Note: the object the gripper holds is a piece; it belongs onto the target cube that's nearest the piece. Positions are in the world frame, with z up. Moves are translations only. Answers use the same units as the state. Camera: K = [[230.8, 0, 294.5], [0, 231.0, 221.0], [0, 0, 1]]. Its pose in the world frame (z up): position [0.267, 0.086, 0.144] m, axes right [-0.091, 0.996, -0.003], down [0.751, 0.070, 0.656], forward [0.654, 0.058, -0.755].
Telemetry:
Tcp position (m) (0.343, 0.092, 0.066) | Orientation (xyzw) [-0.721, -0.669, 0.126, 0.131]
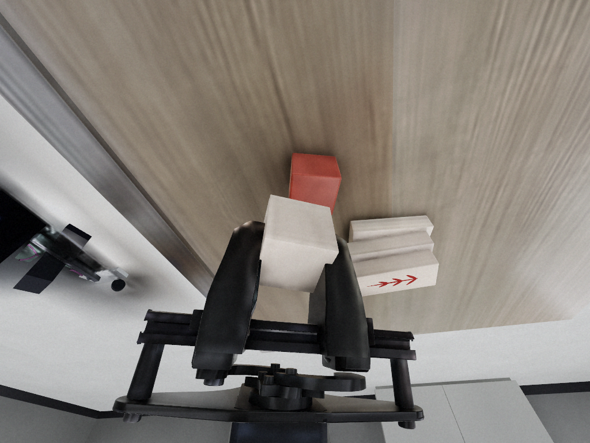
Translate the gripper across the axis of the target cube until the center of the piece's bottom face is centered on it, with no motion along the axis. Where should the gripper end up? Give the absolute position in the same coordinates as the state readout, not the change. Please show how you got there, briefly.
Now at (0.343, 0.092, 0.066)
Move by (0.003, 0.013, 0.000)
x: 0.343 + 0.003 = 0.346
y: 0.092 + 0.013 = 0.105
z: 0.066 + 0.000 = 0.066
Answer: (0.346, 0.105, 0.066)
